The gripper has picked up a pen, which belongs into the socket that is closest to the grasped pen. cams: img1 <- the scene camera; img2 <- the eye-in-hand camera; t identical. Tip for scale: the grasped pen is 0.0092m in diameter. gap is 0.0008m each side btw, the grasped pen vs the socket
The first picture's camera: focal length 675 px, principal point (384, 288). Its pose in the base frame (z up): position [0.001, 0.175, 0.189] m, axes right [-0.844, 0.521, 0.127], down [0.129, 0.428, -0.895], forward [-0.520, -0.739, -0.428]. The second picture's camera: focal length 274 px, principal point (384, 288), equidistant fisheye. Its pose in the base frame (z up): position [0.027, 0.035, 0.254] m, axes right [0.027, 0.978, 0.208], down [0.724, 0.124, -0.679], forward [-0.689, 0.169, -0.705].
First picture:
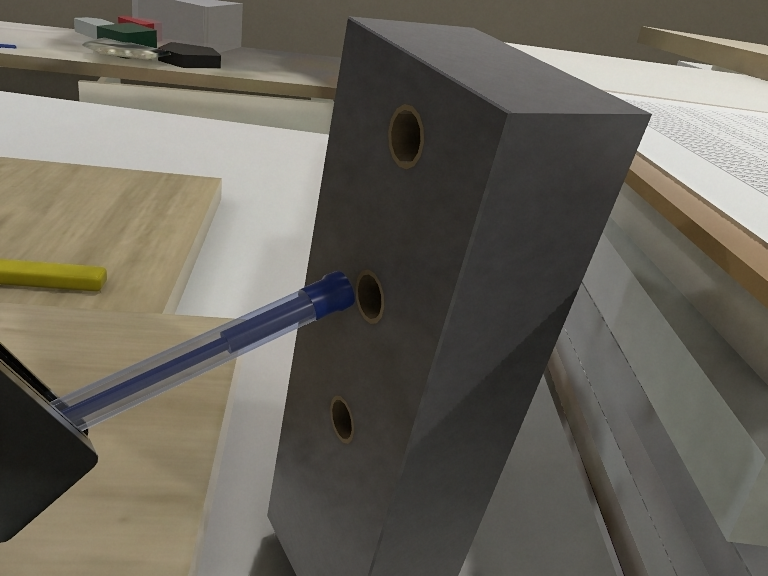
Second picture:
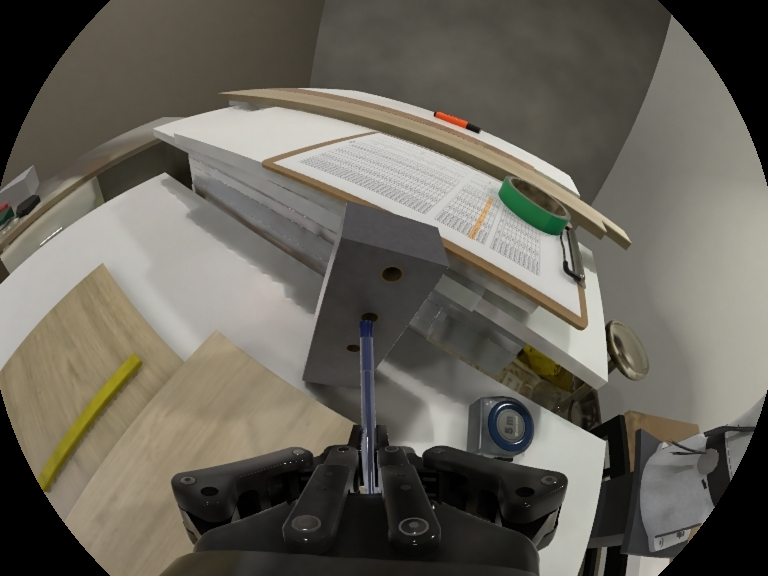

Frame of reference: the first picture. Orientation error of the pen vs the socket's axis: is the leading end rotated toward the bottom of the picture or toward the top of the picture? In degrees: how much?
15.1 deg up
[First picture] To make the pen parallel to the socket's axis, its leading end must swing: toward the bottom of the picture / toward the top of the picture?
Down
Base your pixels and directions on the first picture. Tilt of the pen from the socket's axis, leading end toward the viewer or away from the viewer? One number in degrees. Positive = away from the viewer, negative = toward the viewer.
-4.2
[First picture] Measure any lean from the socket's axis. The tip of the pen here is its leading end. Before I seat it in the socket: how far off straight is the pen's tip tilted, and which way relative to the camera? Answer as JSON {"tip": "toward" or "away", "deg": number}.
{"tip": "toward", "deg": 4.2}
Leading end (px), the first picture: (344, 288)
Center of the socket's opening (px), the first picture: (369, 296)
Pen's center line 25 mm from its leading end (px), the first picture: (247, 333)
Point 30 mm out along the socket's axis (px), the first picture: (247, 316)
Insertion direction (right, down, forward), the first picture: [0.84, -0.13, 0.52]
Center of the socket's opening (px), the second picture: (369, 317)
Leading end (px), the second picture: (366, 322)
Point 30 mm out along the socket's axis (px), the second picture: (369, 359)
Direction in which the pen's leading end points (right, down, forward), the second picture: [-0.04, -0.88, 0.47]
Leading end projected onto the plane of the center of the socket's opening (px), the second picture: (366, 315)
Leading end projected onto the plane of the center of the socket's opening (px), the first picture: (365, 284)
